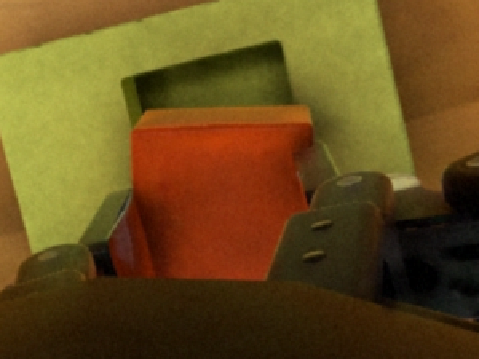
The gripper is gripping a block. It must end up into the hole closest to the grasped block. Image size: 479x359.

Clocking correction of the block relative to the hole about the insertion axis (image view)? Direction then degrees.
CCW 12 deg
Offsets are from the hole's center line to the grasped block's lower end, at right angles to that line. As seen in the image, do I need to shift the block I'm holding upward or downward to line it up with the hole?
upward
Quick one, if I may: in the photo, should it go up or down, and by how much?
Up, 11 mm
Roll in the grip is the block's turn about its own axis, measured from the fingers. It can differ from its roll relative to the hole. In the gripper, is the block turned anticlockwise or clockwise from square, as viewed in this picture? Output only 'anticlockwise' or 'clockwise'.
clockwise
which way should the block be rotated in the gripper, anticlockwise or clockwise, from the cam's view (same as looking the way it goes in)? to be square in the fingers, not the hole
anticlockwise
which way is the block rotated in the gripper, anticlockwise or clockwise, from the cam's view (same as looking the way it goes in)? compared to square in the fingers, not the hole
clockwise
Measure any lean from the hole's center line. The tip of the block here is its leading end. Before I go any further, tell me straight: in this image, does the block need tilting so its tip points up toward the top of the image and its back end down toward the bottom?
No
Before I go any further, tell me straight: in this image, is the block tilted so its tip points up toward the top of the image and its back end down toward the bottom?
Yes
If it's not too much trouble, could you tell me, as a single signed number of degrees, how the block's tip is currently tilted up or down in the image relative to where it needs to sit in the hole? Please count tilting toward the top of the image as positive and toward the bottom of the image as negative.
+2°
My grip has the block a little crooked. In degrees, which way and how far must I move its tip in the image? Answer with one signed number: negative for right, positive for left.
-2°
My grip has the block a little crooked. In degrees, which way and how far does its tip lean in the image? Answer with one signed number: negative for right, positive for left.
2°
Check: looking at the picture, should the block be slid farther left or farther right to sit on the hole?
Farther left
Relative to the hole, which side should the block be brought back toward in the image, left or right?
Left
